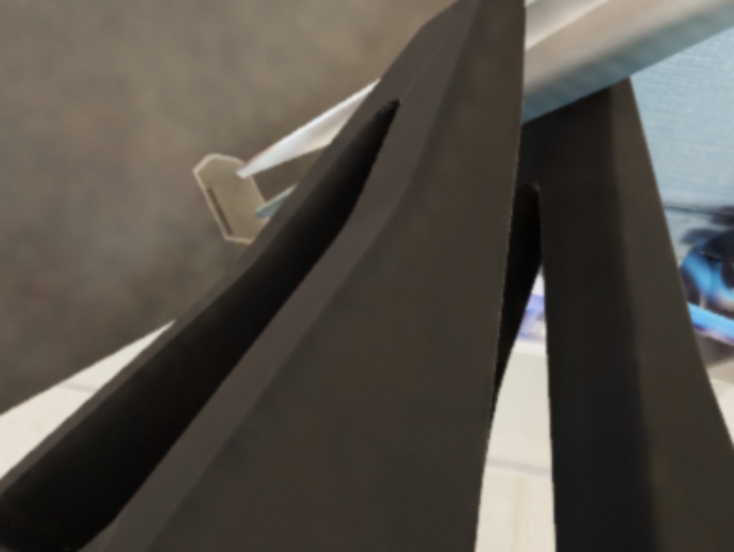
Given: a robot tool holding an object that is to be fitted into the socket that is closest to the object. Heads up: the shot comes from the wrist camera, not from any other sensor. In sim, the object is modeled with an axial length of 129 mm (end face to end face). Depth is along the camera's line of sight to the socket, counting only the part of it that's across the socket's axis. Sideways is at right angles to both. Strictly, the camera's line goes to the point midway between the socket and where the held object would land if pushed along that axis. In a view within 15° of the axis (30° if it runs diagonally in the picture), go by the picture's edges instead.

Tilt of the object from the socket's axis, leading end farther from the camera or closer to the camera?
farther
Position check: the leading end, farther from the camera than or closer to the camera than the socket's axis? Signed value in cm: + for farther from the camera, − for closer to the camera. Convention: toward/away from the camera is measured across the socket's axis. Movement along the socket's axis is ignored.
0.03
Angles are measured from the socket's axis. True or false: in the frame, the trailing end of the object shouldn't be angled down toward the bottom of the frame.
True
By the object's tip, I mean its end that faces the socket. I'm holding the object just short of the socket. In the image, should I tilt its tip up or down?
Down
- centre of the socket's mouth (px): (235, 200)
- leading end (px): (249, 193)
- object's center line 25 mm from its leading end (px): (312, 162)
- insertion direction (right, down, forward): [-0.45, 0.33, 0.83]
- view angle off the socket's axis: 24.9 degrees
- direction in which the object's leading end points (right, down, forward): [-0.43, 0.29, 0.86]
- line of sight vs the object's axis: 22.8 degrees
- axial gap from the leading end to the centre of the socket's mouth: 0.53 cm
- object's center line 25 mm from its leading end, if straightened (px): (316, 153)
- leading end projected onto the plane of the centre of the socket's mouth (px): (237, 200)
